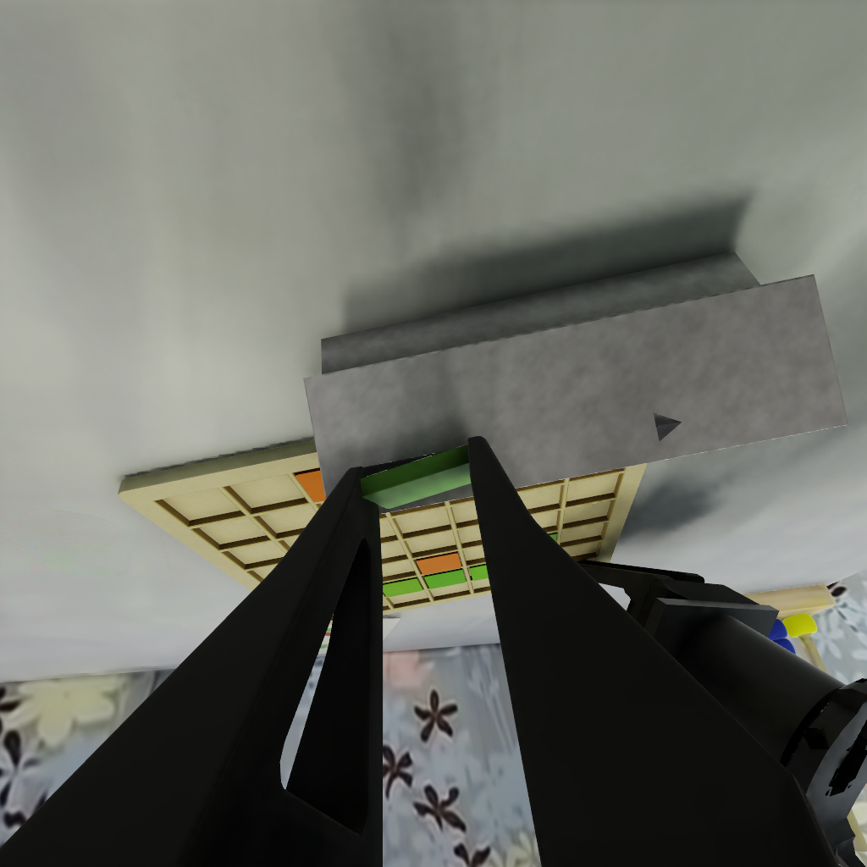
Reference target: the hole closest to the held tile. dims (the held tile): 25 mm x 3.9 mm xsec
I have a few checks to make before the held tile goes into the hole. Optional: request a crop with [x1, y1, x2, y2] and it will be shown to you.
[290, 280, 600, 590]
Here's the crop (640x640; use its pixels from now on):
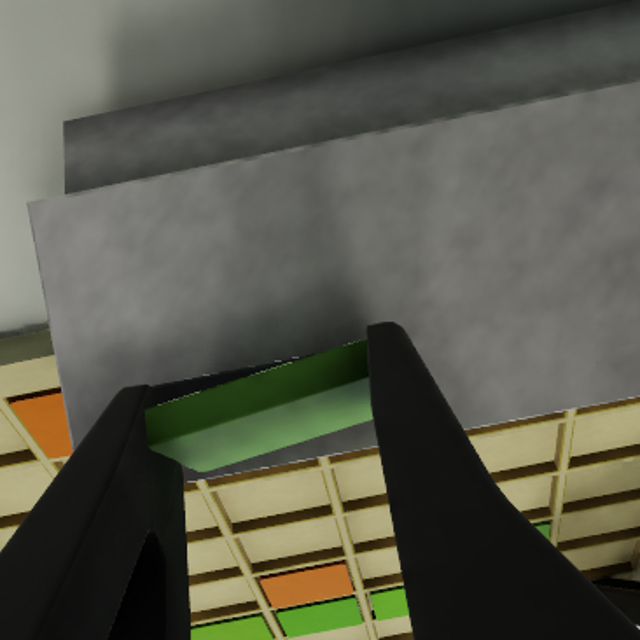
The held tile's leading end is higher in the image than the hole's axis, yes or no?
No
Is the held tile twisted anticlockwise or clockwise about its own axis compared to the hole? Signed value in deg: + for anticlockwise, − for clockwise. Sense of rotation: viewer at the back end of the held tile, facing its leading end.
7
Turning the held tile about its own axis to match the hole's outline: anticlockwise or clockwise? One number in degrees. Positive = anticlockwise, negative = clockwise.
-7
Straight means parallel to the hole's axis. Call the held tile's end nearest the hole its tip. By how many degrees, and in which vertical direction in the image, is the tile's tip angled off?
12° down
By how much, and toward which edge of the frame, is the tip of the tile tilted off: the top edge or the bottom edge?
12° toward the bottom edge
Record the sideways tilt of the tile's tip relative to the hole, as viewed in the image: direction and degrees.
Right, 5°
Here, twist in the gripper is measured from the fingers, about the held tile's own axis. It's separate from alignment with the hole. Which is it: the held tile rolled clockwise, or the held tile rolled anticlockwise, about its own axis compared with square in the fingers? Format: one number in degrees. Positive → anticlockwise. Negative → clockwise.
9
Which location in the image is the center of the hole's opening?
[246, 402]
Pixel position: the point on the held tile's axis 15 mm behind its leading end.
[274, 408]
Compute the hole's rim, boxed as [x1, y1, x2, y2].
[122, 345, 371, 458]
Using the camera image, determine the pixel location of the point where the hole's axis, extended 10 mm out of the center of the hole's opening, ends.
[237, 406]
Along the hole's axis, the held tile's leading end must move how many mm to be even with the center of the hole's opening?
Unclear when looking along the axis: roughly 0 to 7 mm. A side view would help.
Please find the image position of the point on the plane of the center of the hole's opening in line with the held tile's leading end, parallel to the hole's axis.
[295, 426]
